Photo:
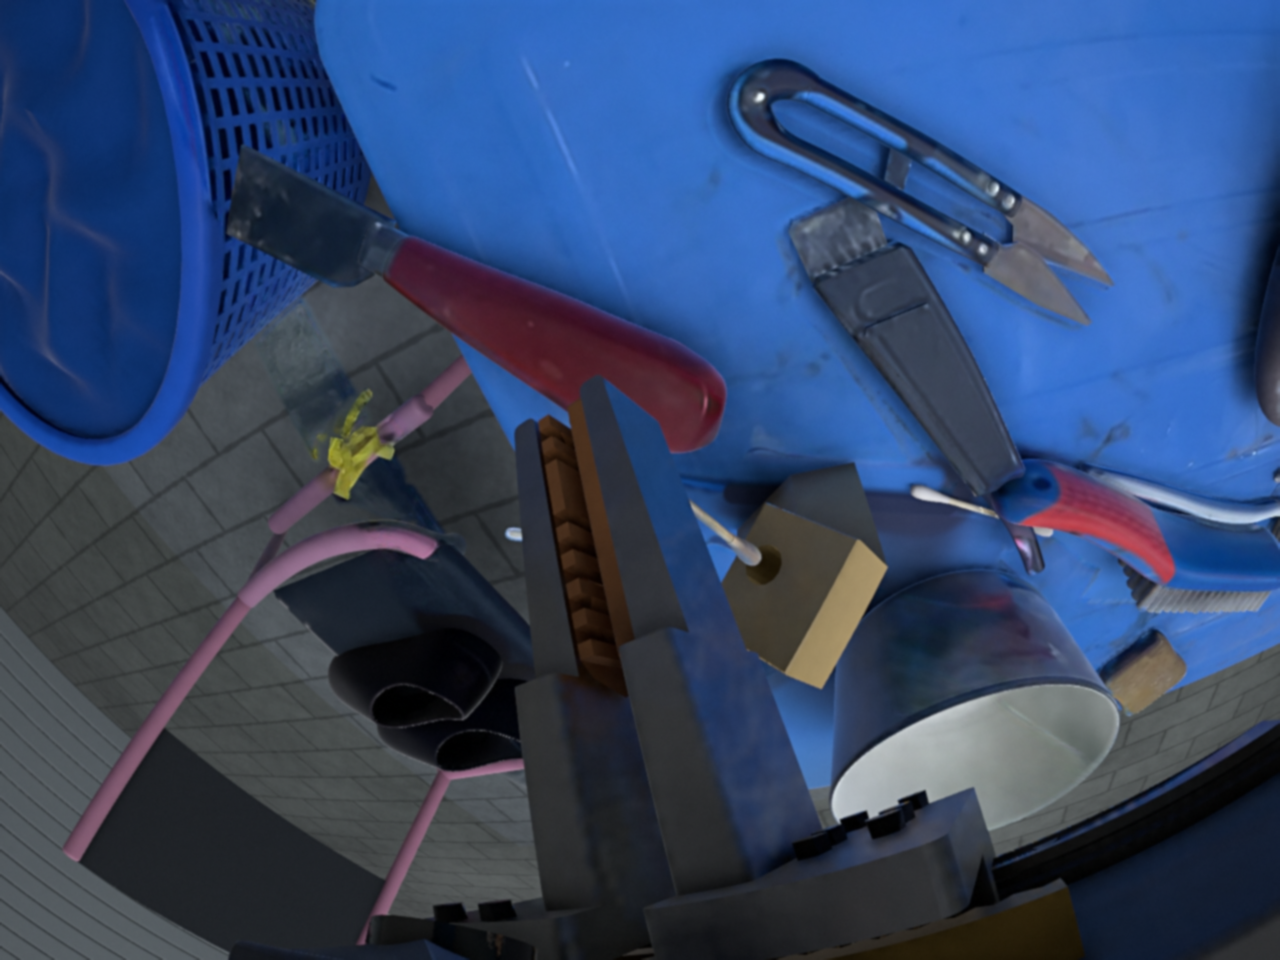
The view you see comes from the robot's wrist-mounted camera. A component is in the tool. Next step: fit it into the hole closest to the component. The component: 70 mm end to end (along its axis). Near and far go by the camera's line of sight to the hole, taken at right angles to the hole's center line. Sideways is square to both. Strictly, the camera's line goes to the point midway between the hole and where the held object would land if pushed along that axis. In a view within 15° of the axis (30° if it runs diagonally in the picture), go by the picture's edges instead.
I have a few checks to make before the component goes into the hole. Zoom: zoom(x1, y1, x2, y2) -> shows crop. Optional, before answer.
zoom(670, 450, 850, 630)
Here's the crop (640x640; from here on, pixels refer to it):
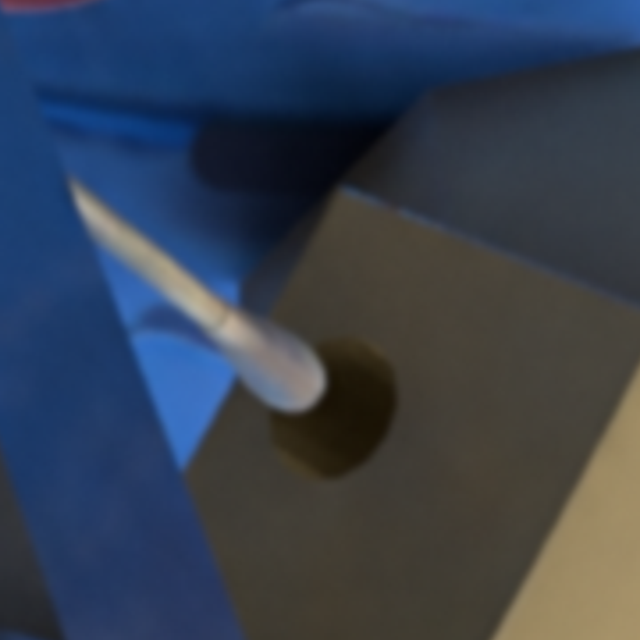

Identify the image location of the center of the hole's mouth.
(332, 408)

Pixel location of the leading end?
(305, 388)

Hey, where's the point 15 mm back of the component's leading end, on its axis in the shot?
(210, 312)

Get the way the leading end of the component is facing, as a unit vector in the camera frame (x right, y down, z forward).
[0.53, 0.41, 0.74]

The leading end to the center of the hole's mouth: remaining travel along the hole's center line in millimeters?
7 mm

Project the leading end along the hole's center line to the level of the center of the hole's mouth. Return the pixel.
(356, 422)

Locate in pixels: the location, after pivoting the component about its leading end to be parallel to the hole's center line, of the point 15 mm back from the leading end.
(181, 306)

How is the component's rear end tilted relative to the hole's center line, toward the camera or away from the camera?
Toward

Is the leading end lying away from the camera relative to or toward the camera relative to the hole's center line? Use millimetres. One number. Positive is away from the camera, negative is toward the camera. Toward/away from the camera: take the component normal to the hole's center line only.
-2

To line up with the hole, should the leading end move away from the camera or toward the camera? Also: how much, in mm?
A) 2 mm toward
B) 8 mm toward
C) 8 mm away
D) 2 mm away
D
